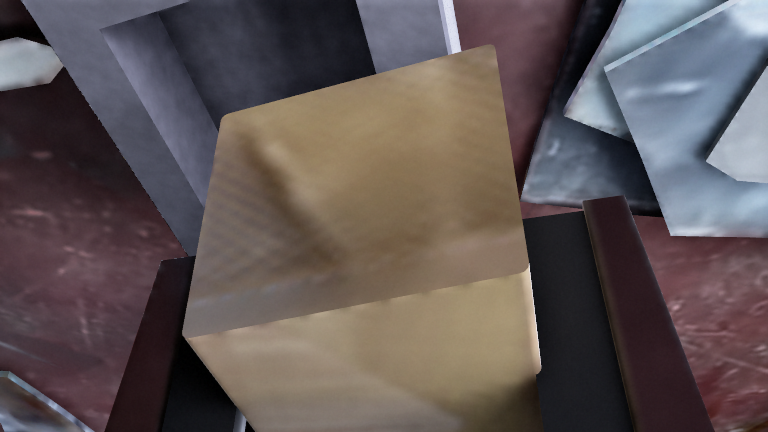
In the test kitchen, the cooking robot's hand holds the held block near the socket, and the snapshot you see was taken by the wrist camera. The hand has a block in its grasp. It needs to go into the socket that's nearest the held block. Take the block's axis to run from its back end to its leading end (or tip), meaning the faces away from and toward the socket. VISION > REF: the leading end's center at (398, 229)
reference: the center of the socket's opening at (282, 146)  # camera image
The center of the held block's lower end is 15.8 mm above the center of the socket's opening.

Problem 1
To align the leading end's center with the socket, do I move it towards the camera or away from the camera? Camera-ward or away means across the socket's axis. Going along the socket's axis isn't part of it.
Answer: Away
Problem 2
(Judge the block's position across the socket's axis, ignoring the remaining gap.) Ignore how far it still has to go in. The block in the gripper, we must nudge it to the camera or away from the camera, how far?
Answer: Away from the camera, 1.7 mm.
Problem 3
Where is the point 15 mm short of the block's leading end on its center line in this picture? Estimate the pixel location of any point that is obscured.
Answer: (401, 329)
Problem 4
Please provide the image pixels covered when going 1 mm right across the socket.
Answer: 7.1
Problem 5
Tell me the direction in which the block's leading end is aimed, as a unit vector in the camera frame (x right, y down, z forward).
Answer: [-0.01, -0.76, 0.65]
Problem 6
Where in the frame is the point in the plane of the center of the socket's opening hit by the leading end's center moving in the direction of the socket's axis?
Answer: (396, 143)
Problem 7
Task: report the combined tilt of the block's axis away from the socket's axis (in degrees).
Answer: 0
